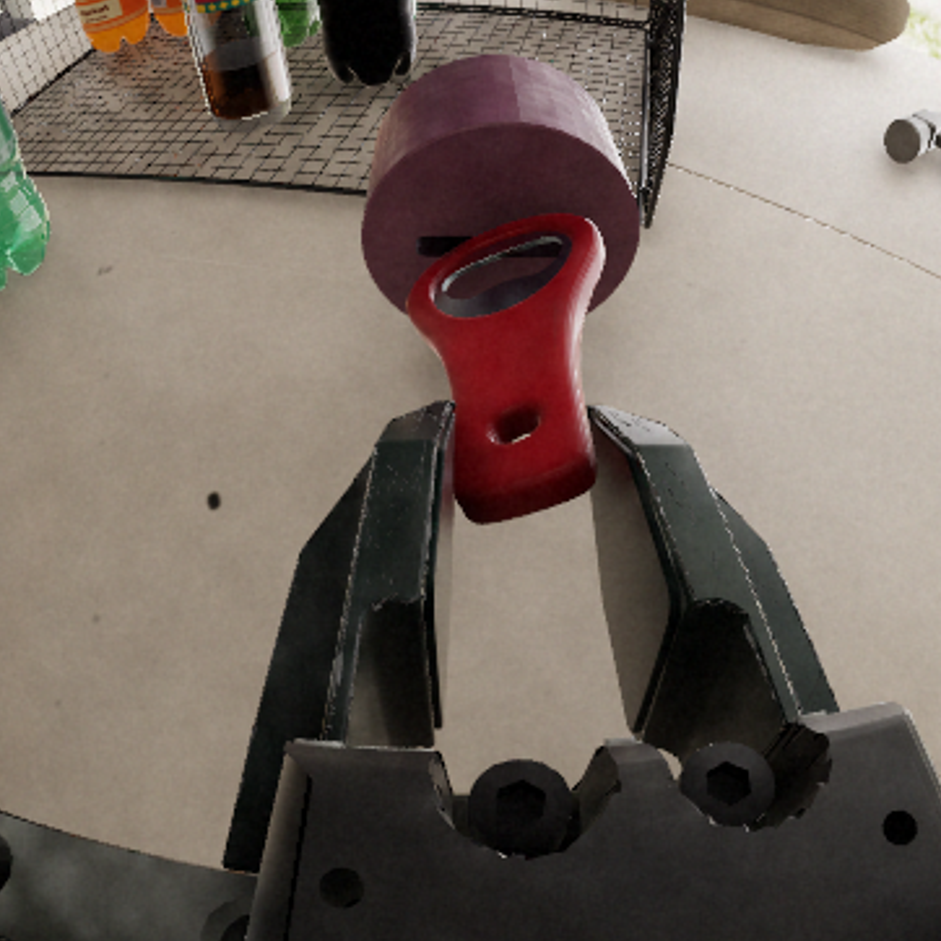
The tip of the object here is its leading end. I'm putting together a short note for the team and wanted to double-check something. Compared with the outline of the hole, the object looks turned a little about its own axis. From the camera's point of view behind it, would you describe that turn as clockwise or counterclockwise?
Counterclockwise
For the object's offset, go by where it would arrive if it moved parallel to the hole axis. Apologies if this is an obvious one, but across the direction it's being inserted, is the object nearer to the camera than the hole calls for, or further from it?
nearer
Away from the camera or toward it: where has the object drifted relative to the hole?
Toward it
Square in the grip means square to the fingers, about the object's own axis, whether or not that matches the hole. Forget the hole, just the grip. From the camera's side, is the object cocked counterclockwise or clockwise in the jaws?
counterclockwise
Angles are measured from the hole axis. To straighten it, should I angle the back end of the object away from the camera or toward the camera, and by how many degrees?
Away from the camera, 17 degrees
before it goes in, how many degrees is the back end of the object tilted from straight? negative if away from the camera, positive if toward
+17°
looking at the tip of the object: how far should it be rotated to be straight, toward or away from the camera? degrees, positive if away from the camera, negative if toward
-17°
